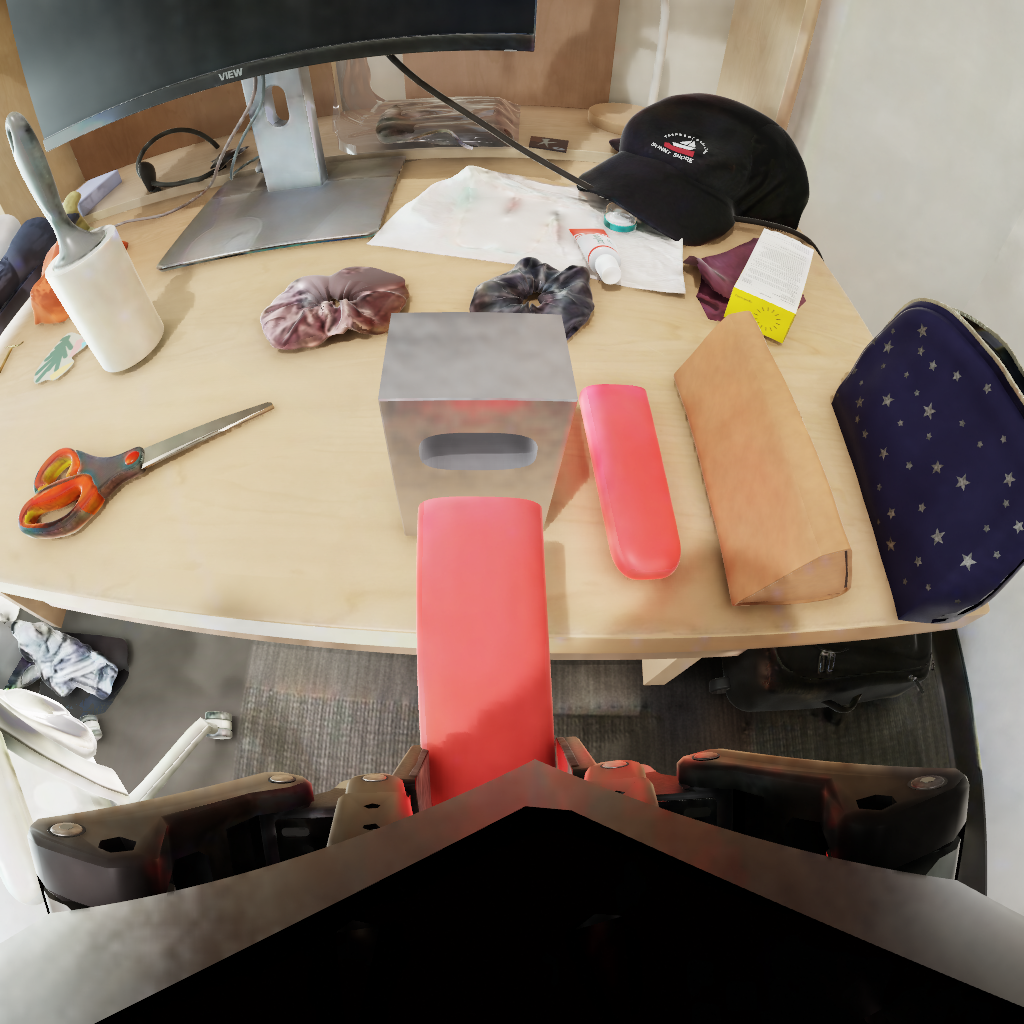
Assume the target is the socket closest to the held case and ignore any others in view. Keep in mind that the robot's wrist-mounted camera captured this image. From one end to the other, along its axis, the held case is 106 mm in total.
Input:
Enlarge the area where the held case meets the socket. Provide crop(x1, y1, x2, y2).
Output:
crop(100, 320, 720, 940)
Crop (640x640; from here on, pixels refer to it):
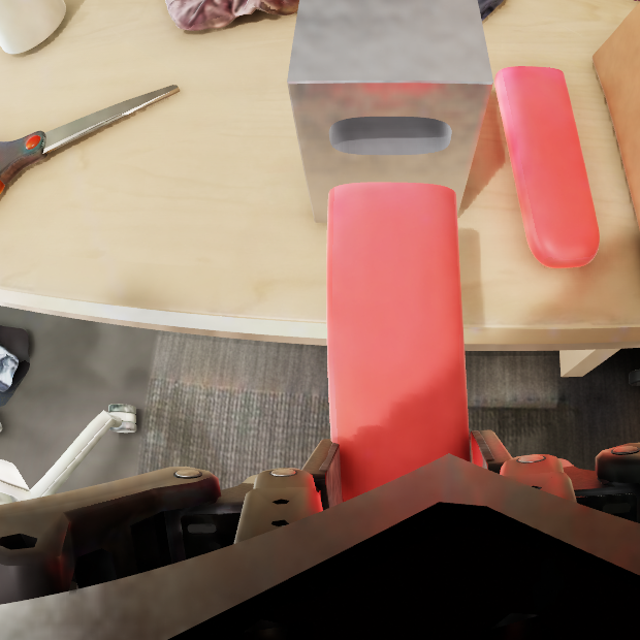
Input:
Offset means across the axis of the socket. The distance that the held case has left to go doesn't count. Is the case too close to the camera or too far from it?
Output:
Too close
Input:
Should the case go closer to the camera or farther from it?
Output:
Farther
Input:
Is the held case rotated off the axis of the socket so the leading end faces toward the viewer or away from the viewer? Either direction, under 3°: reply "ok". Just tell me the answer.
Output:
ok
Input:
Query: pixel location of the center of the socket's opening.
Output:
(390,136)
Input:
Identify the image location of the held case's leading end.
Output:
(392,199)
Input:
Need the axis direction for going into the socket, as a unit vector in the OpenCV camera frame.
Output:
[-0.06, -0.86, 0.50]
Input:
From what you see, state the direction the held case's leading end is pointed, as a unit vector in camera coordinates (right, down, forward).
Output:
[-0.05, -0.84, 0.54]
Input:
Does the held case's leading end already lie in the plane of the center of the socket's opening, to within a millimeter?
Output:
No
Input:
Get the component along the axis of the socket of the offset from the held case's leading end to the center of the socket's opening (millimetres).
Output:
33.4
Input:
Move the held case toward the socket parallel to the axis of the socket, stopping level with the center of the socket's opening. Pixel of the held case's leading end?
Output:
(390,120)
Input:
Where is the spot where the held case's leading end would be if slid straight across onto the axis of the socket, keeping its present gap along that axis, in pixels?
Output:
(392,213)
